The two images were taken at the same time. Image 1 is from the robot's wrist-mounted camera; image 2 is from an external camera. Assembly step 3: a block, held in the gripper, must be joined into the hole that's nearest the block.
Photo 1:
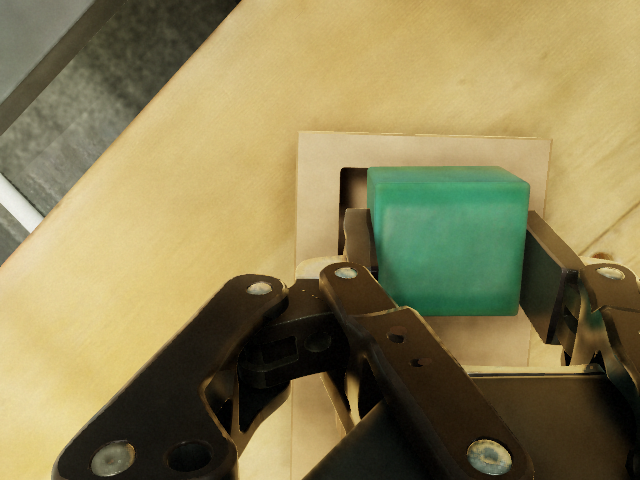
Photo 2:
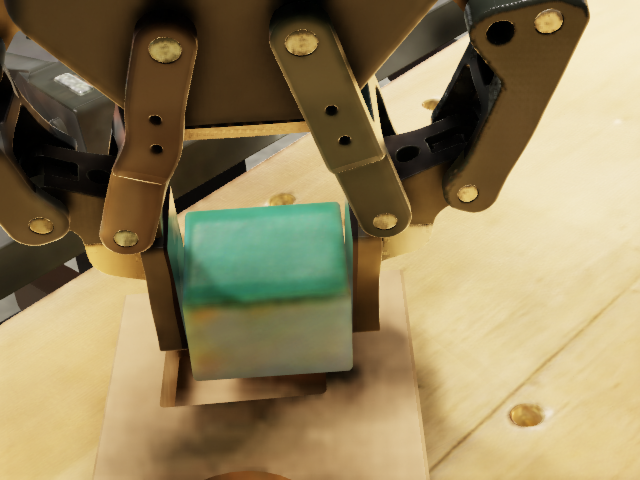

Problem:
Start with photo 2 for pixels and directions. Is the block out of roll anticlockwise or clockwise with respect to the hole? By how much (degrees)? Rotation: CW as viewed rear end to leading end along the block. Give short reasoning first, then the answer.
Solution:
Across its leading end, its midline runs from (194, 332) to (348, 321)
Matched to the hole, that would run from (194, 331) to (348, 323)
So it's rolled about 2° anticlockwise
Answer: 2° anticlockwise

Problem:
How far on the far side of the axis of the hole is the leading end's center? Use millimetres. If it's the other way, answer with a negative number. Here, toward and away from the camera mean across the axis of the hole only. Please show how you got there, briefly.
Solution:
Leading end at (271, 327), hole at (244, 350)
Gap along the axis ≈ 4.6 mm
Pushed straight in, it lands at (273, 341)
Its miss has a component of 4.7 px further from the camera
Scale that way ≈ 2.39 px/mm
Offset = 4.7 / 2.39 = 2.0 mm
Answer: 2.0

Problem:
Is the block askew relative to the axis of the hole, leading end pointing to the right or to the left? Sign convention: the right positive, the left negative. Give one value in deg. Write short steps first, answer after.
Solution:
Leading end at (271, 327)
20 mm back along its center line: (265, 267)
If it were straight, that would be at (261, 263)
The difference has a component of 3.5 px to the right
At about 4.03 px/mm, that's 3.5 / 4.03 = 0.9 mm
Its rear end leans asin(0.9 / 20) = 3° that way, so its leading end points to the left
Answer: -3

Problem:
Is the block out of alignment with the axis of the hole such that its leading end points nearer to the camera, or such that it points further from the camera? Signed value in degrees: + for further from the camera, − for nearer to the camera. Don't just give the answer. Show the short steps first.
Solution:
If it were straight, the block would be seen about 53° from end-on
It's seen about 47° from end-on
Its rear end leans 53 - 47 = 6° nearer to the camera, so its leading end points further from the camera
Answer: 6
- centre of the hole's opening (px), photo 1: (404, 231)
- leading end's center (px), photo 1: (430, 226)
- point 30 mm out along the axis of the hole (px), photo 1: (415, 252)
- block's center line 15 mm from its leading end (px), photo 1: (441, 239)
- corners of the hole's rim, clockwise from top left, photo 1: (340, 166), (476, 171), (466, 294), (336, 288)
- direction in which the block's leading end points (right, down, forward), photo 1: [-0.01, -0.28, 0.96]
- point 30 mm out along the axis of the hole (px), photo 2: (228, 255)
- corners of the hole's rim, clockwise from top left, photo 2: (170, 312), (323, 298), (326, 393), (158, 408)
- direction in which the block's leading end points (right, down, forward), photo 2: [0.04, 0.78, 0.63]
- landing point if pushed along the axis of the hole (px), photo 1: (428, 223)

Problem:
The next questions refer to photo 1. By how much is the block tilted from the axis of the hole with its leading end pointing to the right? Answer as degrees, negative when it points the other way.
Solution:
-3

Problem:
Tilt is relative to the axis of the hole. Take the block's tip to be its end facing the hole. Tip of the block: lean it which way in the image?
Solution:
Right

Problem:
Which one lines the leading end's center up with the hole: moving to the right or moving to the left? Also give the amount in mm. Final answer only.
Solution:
7.5 mm left

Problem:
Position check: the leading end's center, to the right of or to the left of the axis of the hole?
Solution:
right
